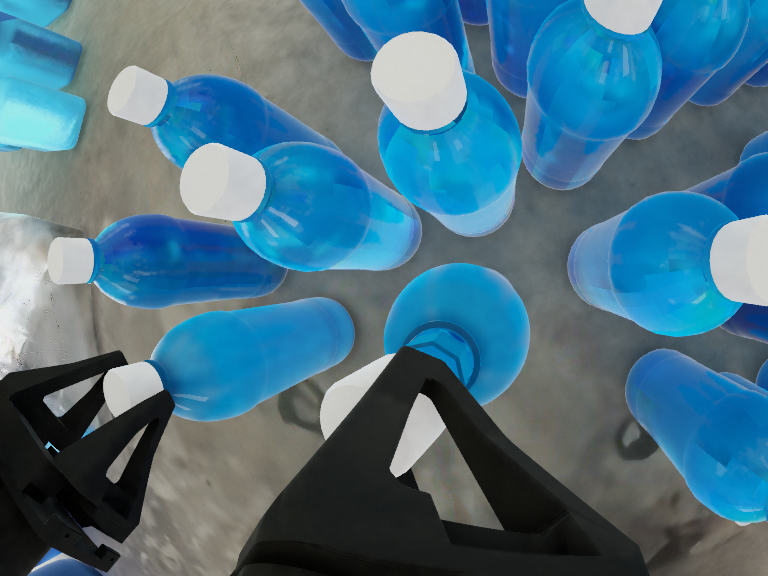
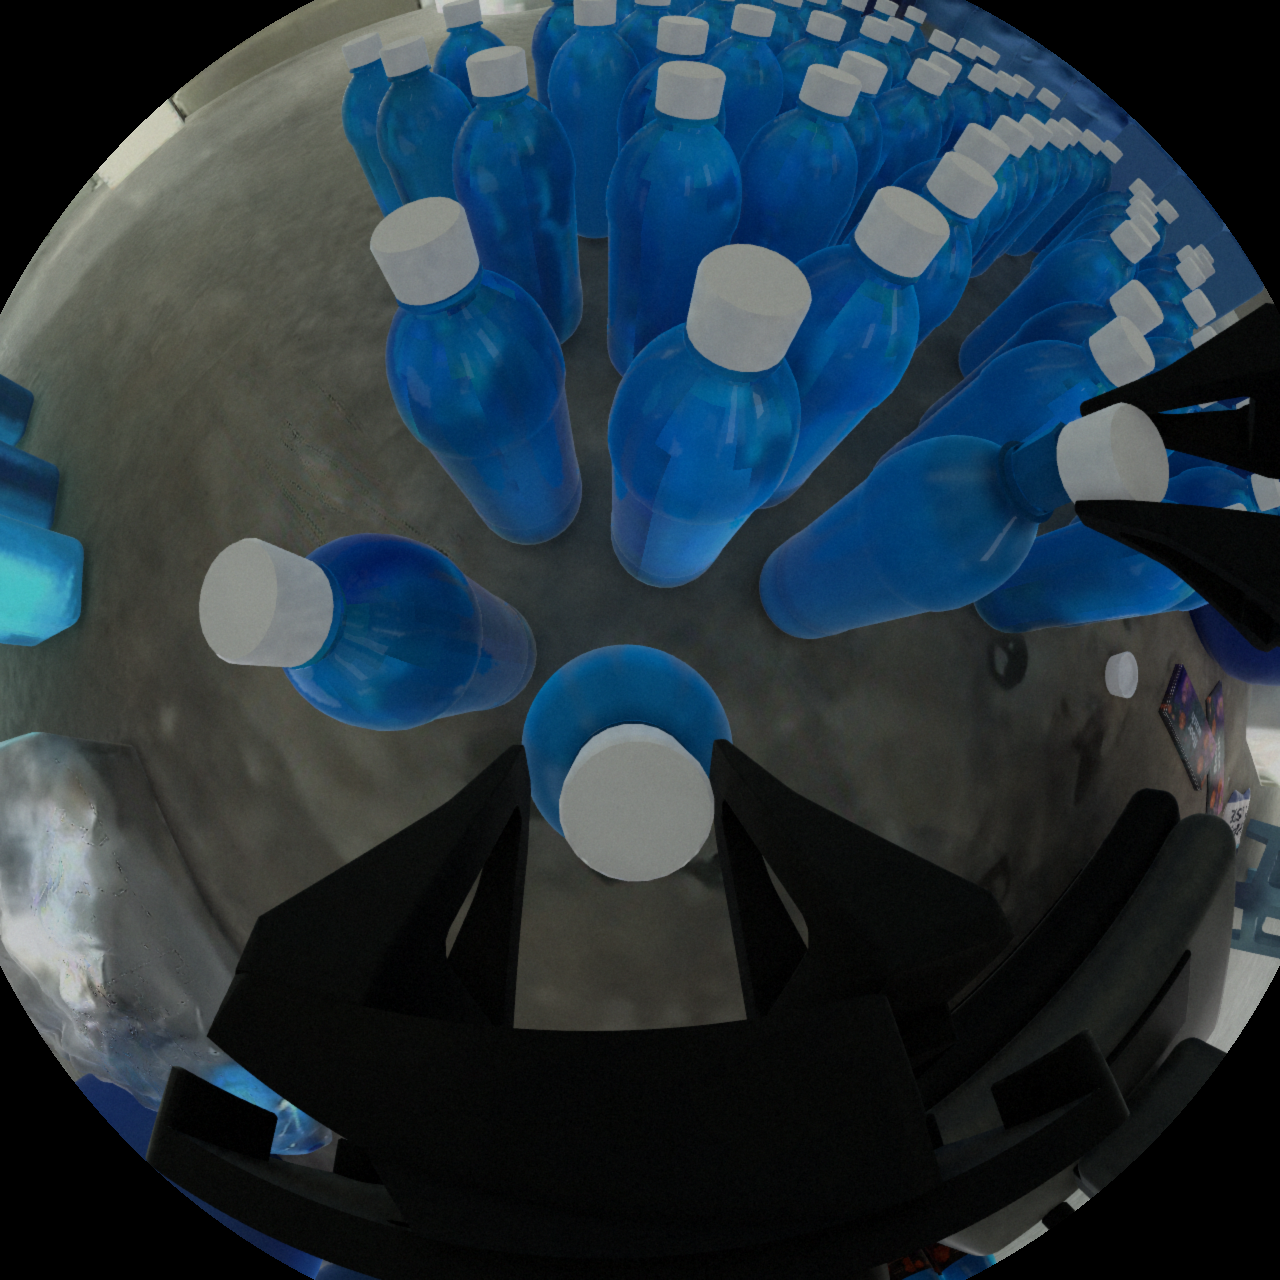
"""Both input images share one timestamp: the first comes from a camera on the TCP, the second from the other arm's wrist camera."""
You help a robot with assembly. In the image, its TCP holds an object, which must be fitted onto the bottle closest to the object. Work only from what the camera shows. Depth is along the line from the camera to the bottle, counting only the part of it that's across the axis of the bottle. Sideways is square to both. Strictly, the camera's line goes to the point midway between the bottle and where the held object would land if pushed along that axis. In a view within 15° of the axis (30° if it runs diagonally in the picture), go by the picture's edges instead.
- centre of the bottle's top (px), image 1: [426, 379]
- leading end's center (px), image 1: [405, 399]
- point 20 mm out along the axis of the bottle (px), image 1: [412, 398]
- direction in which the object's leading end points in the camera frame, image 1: [0.52, -0.15, 0.84]
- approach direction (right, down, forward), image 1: [0.30, -0.04, 0.95]
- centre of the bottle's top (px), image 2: [1075, 457]
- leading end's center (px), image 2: [1090, 468]
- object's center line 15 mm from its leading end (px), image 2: [1121, 460]
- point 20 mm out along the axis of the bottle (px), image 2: [1118, 435]
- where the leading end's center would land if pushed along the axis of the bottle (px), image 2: [1075, 475]
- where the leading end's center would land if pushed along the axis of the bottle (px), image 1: [410, 393]
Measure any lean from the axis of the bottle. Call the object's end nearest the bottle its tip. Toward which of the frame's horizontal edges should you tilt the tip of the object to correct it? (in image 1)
Toward the bottom edge
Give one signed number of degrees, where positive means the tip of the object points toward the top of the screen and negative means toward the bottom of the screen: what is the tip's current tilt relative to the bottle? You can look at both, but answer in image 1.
6.7
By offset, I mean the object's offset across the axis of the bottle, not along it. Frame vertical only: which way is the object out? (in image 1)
Toward the bottom
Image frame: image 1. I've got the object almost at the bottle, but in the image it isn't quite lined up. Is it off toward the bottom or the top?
bottom
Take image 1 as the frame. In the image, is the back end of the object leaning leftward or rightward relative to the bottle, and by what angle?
Leftward, 14.0°
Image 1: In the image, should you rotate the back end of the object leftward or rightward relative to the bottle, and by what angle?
Rightward, 14.0°
